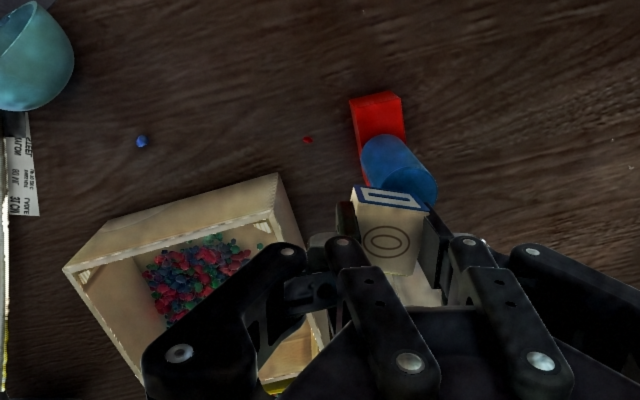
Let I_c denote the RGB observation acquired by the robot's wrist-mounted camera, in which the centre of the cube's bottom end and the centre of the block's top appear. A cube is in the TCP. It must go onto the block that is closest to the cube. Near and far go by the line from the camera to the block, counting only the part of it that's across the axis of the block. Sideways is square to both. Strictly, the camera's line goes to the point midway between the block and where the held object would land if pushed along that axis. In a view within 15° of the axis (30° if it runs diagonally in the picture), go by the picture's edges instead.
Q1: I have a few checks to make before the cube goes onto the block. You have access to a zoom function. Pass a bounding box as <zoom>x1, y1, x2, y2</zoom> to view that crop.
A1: <zoom>270, 100, 460, 290</zoom>
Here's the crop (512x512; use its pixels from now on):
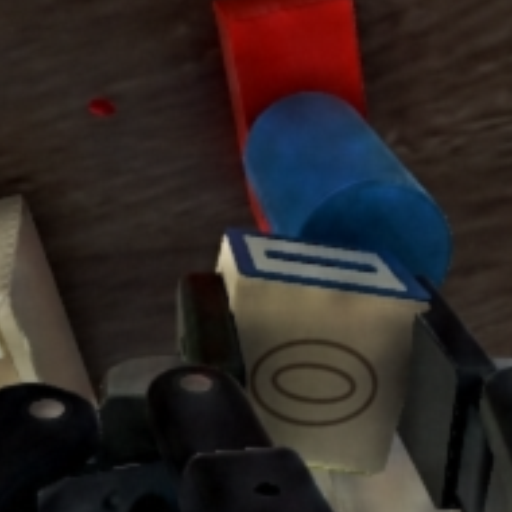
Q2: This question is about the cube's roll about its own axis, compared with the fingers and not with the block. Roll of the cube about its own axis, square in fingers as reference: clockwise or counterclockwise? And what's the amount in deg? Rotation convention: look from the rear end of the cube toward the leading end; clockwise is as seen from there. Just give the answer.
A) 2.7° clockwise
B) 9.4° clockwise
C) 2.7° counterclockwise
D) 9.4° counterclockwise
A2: B
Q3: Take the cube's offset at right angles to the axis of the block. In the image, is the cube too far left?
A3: Yes
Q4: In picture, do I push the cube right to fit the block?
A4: Yes
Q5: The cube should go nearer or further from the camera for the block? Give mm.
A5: Nearer, 1.0 mm.
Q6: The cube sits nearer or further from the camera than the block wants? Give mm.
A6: Further, 1.0 mm.
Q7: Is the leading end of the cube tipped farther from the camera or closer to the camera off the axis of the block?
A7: Farther
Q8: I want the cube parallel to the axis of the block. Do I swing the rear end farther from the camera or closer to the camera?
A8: Farther
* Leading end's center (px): (288, 318)
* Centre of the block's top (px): (372, 259)
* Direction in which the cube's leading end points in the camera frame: [-0.02, -0.30, 0.95]
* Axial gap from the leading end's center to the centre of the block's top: 4.4 mm
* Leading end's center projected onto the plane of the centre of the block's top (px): (283, 307)
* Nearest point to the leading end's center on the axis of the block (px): (379, 269)
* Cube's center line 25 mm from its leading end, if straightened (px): (317, 392)
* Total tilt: 7.6°
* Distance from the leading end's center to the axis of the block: 18.1 mm
